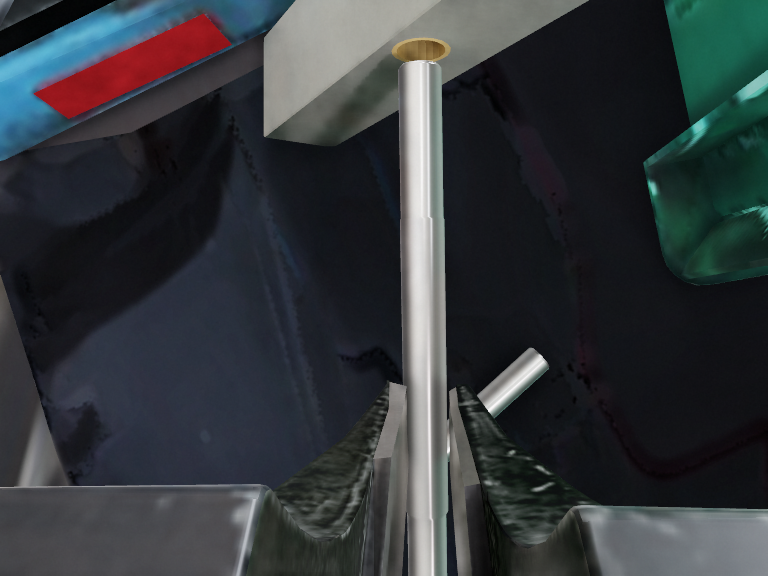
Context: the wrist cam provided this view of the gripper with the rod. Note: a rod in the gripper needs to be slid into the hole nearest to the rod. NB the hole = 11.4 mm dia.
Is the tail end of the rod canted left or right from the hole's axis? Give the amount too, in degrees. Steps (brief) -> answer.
Leading end at (419, 65)
50 mm back along its center line: (423, 283)
If it were straight, that would be at (422, 283)
The difference has a component of 0.6 px right
At about 4.37 px/mm, that's 0.6 / 4.37 = 0.1 mm
Its tail end leans asin(0.1 / 50) = 0° that way
Answer: 0 degrees

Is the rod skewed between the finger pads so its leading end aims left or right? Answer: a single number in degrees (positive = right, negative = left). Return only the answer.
-1

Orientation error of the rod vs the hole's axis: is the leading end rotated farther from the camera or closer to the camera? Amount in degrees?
7 degrees closer

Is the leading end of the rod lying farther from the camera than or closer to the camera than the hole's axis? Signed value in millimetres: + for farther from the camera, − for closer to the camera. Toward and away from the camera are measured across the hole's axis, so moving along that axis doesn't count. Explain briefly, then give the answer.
Leading end at (419, 65), hole at (421, 51)
Gap along the axis ≈ 4.9 mm
Pushed straight in, it lands at (419, 44)
Its miss has a component of 6.5 px closer to the camera
Scale that way ≈ 1.9 px/mm
Offset = 6.5 / 1.9 = 3.4 mm
Answer: -3.4
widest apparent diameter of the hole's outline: 48 px
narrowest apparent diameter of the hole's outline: 21 px
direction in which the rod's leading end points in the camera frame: [-0.02, -1.00, -0.06]
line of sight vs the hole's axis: 66 degrees
